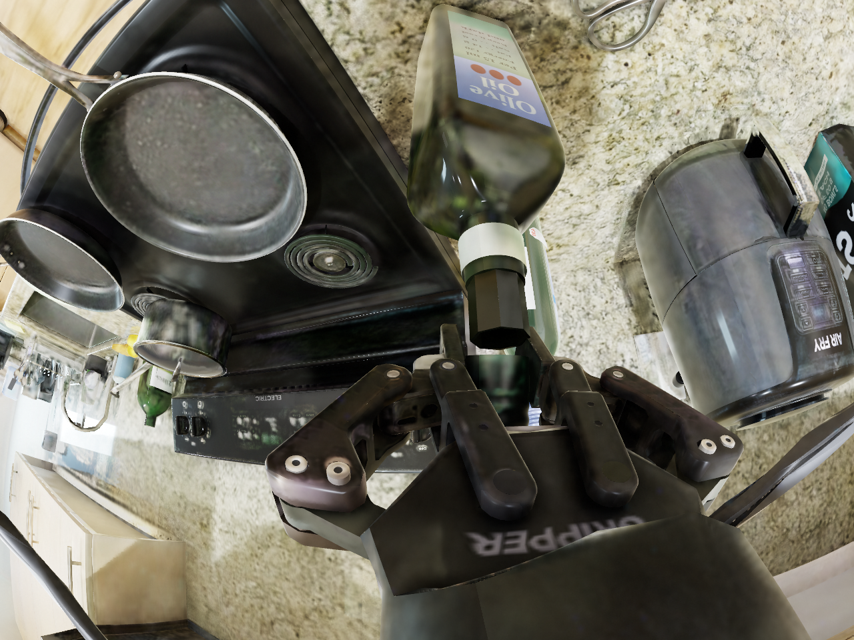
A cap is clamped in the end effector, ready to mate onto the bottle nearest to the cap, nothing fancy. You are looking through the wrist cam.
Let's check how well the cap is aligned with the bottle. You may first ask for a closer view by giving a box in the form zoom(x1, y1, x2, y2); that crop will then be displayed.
zoom(460, 300, 590, 430)
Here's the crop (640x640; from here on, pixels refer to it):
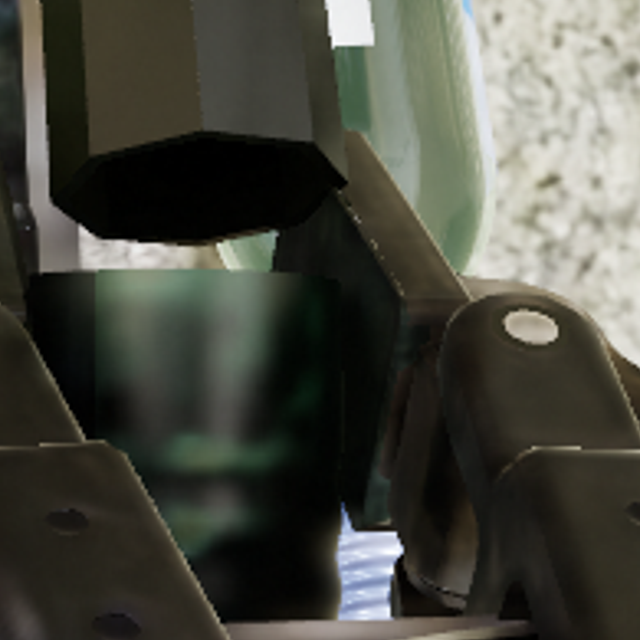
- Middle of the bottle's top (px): (199, 193)
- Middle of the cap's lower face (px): (163, 286)
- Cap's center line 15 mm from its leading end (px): (161, 462)
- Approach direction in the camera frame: [0.01, -0.90, 0.44]
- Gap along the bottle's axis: 7 mm
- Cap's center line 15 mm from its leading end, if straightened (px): (173, 456)
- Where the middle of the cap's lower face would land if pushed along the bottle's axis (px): (158, 212)
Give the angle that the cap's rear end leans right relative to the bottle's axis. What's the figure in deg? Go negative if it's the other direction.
-4
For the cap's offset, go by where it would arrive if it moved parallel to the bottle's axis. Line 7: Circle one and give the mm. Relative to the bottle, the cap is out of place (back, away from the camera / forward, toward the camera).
Back, away from the camera, 4 mm
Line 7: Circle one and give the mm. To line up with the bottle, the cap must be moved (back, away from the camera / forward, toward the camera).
Forward, toward the camera, 4 mm
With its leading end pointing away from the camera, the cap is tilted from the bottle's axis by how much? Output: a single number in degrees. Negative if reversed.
-14
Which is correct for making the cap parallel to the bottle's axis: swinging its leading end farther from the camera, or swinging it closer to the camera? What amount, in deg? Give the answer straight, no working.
Farther, 14°
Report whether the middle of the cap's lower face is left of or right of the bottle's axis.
Left
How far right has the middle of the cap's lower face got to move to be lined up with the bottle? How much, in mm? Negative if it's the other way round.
4
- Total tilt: 15°
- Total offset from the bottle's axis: 5 mm
